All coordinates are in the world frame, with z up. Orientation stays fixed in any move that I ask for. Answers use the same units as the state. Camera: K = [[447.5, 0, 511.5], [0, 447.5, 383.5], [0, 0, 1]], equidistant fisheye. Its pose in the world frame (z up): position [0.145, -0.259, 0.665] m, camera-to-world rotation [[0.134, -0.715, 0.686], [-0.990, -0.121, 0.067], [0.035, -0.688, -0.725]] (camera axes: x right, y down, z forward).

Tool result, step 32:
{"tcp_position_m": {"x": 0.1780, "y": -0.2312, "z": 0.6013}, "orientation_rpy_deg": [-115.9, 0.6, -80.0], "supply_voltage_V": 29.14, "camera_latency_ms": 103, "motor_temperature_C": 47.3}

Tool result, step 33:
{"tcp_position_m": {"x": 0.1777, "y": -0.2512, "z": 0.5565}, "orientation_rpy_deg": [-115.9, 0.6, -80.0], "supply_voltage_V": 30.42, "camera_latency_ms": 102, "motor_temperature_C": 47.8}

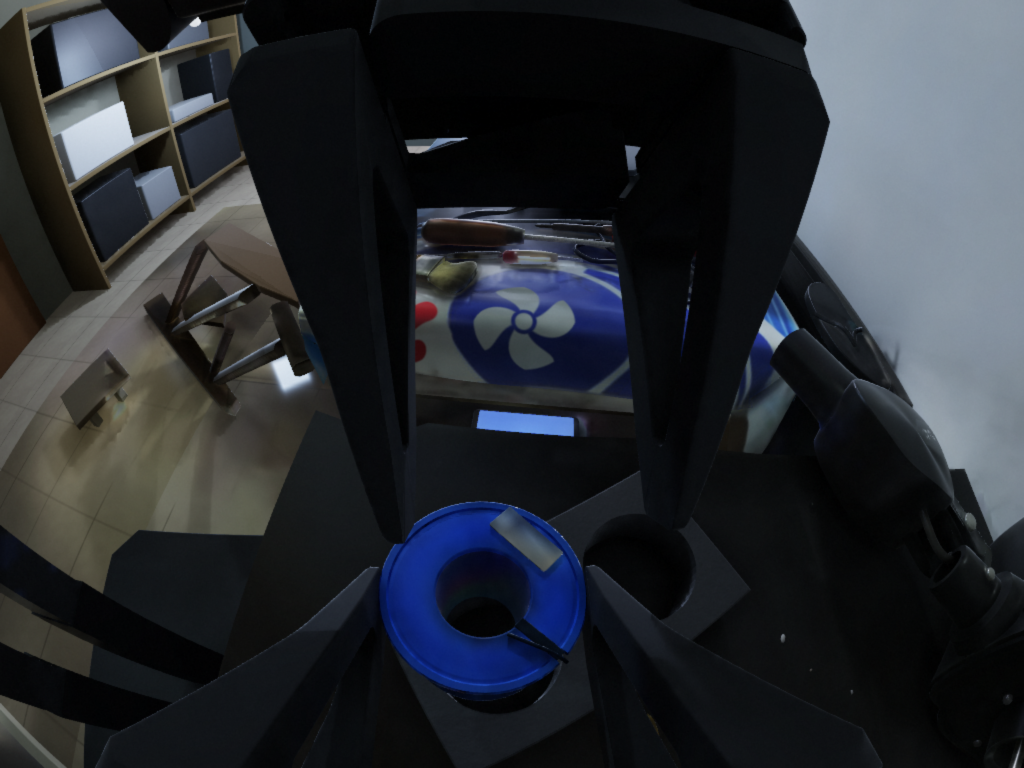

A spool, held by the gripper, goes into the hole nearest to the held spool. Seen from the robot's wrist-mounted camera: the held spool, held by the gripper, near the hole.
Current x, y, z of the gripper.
{"x": 0.1777, "y": -0.2512, "z": 0.5565}

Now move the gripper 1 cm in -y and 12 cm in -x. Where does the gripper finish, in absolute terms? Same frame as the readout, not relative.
{"x": 0.0577, "y": -0.2612, "z": 0.5565}

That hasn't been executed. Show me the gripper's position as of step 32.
{"x": 0.1780, "y": -0.2312, "z": 0.6013}
